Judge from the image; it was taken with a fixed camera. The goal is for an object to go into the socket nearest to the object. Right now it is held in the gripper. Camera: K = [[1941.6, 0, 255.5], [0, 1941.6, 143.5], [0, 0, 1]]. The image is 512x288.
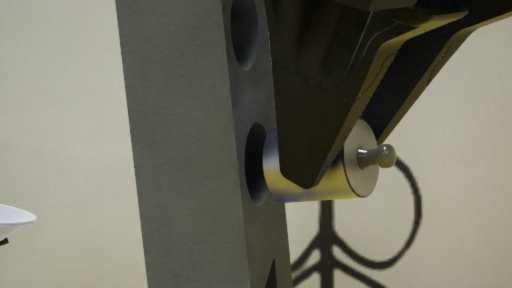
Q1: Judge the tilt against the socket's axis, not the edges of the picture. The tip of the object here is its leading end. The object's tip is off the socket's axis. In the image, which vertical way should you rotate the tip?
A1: Up

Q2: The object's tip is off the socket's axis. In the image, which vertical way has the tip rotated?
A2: Down

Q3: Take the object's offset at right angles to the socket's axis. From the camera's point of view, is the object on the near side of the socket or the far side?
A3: The near side.

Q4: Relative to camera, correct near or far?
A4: Far

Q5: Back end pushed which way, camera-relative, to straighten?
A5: Away from the camera.

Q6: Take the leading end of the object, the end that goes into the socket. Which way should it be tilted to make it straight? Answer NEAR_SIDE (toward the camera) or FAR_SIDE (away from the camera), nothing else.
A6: NEAR_SIDE

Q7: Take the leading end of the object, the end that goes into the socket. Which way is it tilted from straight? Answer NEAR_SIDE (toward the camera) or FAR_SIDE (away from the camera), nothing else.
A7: FAR_SIDE
